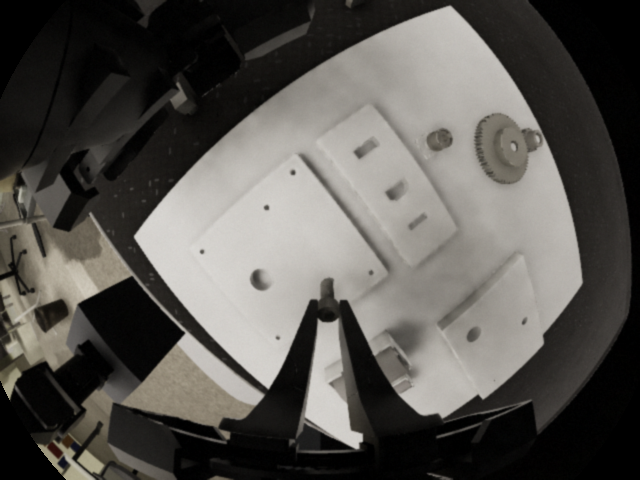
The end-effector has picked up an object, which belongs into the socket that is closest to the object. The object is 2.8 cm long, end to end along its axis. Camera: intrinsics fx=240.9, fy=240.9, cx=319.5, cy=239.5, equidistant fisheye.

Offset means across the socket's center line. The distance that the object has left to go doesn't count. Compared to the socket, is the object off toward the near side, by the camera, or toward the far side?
Toward the near side, 7.3 mm.
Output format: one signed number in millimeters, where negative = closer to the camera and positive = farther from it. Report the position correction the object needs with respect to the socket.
7.3
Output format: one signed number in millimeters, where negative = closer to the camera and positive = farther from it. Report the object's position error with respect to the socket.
-7.3
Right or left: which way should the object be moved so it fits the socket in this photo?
right
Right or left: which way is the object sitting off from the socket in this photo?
left
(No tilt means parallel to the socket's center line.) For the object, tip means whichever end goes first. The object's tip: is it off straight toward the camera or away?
Toward, by 16.4°.
